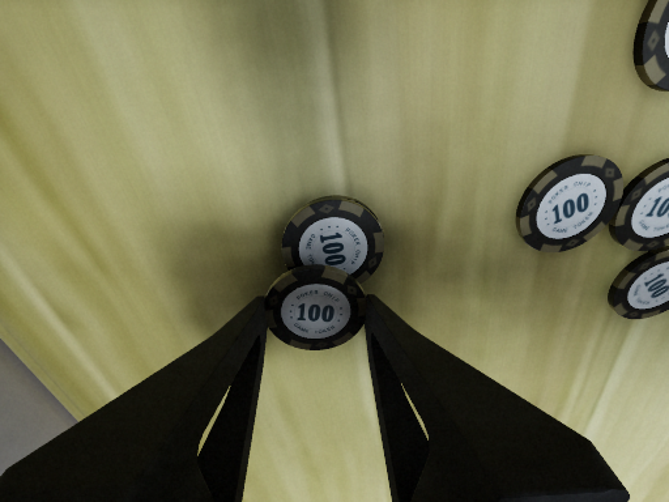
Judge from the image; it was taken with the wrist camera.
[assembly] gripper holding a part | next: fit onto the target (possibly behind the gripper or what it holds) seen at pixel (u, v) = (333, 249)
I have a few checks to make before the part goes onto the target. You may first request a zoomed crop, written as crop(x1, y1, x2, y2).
crop(200, 160, 470, 430)
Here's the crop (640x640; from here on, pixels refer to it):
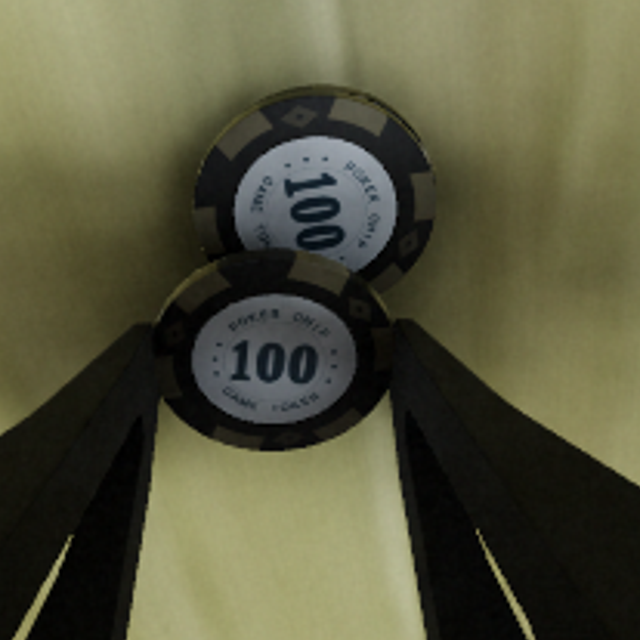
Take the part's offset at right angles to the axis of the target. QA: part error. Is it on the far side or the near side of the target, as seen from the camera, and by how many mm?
Far side, 21.0 mm
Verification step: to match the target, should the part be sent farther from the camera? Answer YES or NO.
NO
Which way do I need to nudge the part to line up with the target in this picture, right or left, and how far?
Right, 8.2 mm
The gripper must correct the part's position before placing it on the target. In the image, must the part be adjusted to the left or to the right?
To the right
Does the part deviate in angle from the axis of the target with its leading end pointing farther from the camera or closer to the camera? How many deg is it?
1° closer
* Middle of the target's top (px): (316, 213)
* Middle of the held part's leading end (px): (274, 350)
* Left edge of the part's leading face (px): (154, 358)
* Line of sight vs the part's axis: 39°
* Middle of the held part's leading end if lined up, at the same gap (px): (319, 238)
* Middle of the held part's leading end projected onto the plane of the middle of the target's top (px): (274, 321)
